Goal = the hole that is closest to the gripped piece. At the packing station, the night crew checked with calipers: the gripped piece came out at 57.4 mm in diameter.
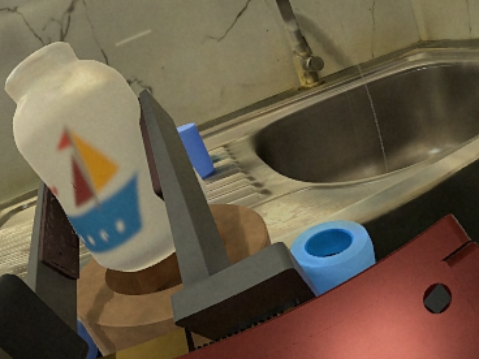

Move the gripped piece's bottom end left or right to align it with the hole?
Left
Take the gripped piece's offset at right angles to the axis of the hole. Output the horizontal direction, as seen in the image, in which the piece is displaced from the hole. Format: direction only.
right
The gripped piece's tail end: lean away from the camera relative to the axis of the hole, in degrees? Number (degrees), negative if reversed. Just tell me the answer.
5
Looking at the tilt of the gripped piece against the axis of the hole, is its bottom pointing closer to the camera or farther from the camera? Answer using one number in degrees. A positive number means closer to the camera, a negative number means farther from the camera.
5
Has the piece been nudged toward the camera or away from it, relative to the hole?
Toward it
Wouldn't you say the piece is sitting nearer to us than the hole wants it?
Yes
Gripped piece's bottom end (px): (164,240)
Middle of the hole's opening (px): (164,254)
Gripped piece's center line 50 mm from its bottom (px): (96,148)
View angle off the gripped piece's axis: 71°
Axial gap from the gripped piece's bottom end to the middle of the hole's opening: 9.9 mm
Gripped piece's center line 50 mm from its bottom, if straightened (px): (119,135)
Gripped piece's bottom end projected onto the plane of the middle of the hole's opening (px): (172,258)
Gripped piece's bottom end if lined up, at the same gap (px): (156,236)
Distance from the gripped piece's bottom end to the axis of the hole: 7.7 mm
